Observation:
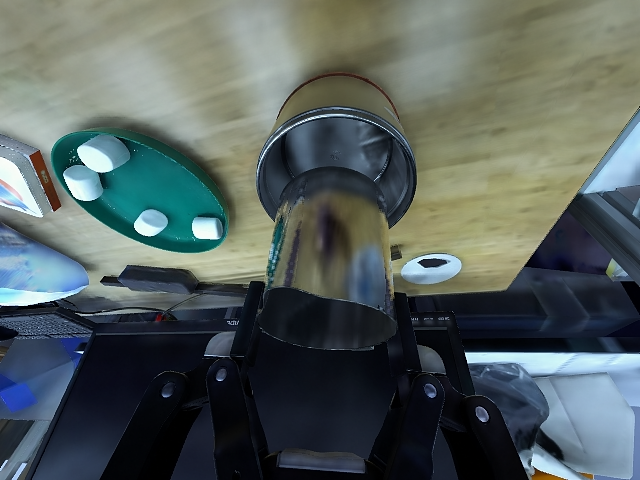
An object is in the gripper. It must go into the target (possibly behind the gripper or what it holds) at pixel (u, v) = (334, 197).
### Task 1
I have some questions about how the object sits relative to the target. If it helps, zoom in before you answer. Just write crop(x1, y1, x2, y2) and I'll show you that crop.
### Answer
crop(150, 10, 500, 360)
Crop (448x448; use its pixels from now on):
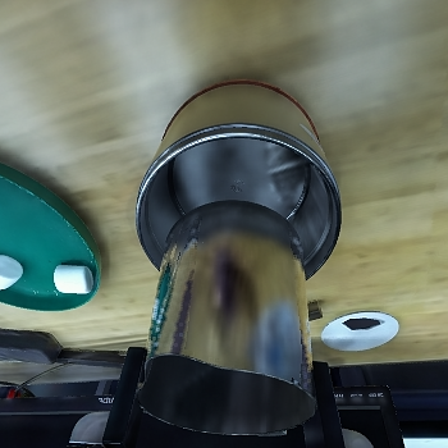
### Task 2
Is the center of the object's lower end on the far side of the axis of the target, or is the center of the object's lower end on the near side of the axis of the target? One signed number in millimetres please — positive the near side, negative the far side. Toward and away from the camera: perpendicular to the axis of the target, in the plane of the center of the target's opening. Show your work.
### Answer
Leading end at (232, 260), target at (235, 239)
Gap along the axis ≈ 5.7 mm
Pushed straight in, it lands at (232, 254)
Its miss has a component of 14.4 px to the far side
Scale that way ≈ 1.32 px/mm
Offset = 14.4 / 1.32 = 10.9 mm
=> -10.9
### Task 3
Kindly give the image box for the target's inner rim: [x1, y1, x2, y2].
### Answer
[139, 137, 336, 300]
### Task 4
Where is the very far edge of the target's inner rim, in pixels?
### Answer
(232, 300)
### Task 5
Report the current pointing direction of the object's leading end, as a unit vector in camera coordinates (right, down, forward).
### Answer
[0.07, -0.75, 0.65]
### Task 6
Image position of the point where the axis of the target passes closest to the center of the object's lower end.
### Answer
(235, 246)
